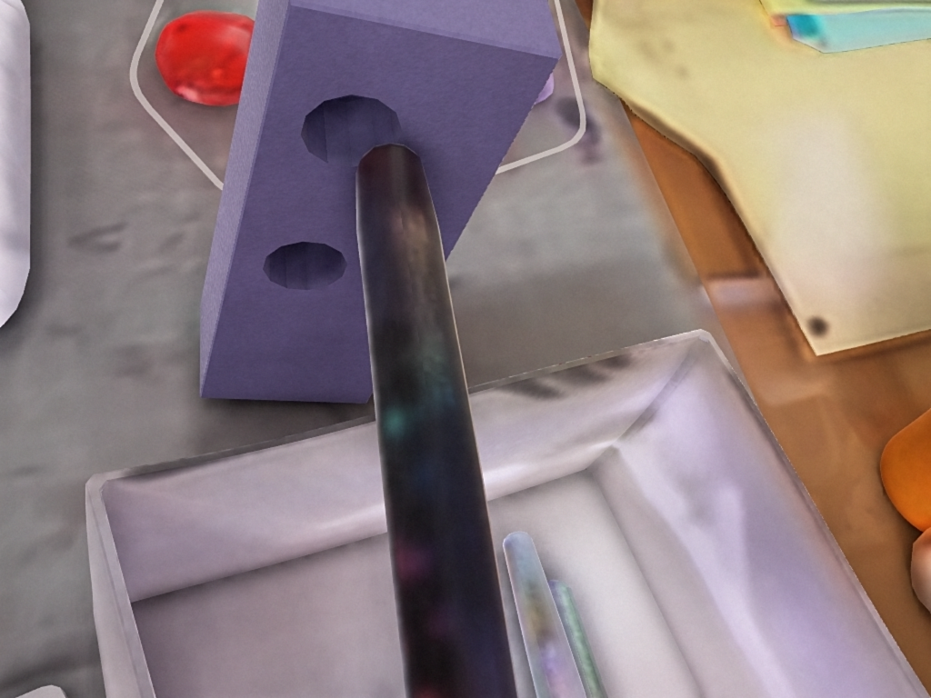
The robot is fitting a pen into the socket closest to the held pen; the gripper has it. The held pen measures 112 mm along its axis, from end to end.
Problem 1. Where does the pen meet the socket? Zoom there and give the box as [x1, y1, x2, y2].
[150, 0, 540, 390]
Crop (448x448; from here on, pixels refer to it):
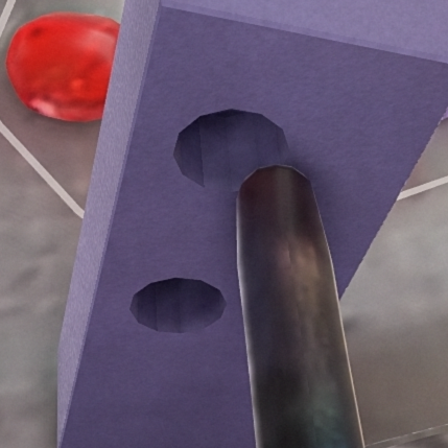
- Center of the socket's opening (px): (231, 152)
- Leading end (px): (273, 180)
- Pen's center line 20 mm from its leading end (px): (291, 310)
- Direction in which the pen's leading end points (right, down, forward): [-0.15, -0.86, 0.49]
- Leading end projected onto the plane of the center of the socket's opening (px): (272, 173)
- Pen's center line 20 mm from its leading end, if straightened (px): (290, 310)

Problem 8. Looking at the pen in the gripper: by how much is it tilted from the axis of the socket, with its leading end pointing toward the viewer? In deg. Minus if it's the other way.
0

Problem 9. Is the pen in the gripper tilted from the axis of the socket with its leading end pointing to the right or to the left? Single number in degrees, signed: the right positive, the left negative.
0

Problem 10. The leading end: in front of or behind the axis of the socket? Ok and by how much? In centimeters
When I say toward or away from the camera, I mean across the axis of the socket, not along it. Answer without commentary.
0.4 cm behind

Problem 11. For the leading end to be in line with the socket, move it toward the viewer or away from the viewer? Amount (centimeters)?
0.4 cm toward
